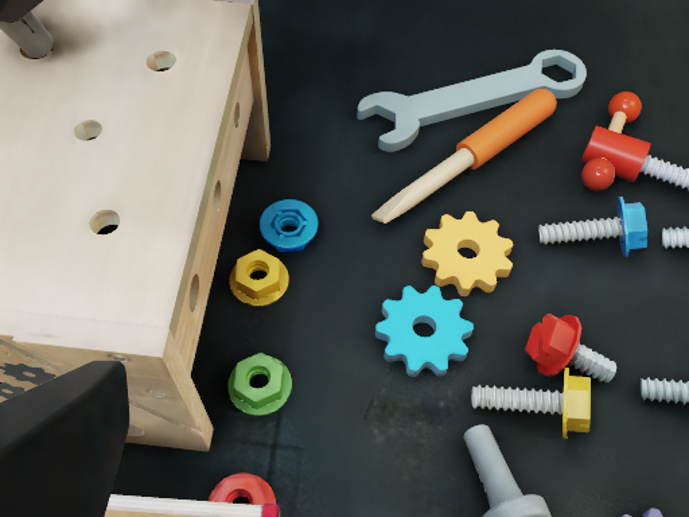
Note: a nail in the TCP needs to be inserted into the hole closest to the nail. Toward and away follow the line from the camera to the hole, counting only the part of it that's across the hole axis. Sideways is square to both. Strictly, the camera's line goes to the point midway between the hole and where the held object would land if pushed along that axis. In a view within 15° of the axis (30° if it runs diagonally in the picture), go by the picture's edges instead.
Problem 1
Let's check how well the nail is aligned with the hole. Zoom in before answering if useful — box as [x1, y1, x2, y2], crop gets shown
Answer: [0, 0, 140, 140]
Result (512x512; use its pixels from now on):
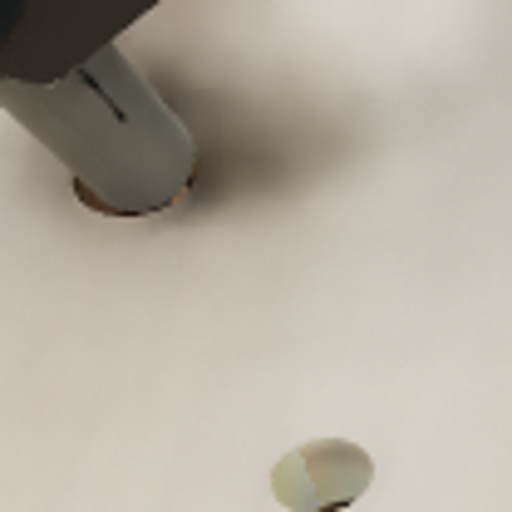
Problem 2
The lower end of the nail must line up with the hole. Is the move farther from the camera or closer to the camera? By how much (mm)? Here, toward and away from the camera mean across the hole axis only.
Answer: Farther, 4 mm
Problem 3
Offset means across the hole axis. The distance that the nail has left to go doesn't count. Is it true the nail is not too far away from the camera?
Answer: Yes
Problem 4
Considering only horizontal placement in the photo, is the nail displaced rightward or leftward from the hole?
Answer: It's displaced rightward.
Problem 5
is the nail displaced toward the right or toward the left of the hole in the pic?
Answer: toward the right
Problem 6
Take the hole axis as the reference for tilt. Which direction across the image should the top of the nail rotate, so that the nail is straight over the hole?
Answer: Right
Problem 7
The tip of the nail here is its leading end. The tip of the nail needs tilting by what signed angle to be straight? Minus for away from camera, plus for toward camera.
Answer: +14.2°
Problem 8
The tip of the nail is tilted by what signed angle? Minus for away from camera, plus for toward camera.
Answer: -14.2°
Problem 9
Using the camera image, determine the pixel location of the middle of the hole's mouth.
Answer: [135, 172]
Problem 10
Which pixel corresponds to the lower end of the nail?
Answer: [143, 163]
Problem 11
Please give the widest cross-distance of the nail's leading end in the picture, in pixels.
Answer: 110 px
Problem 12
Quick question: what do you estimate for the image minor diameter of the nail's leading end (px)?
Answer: 95 px
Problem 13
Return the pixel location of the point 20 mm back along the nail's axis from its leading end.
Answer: [66, 83]
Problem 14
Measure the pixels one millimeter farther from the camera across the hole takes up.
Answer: 5.3
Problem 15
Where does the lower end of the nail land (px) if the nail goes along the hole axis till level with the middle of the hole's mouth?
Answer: [154, 189]
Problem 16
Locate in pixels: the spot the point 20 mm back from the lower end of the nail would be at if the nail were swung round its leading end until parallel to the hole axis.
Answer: [91, 39]
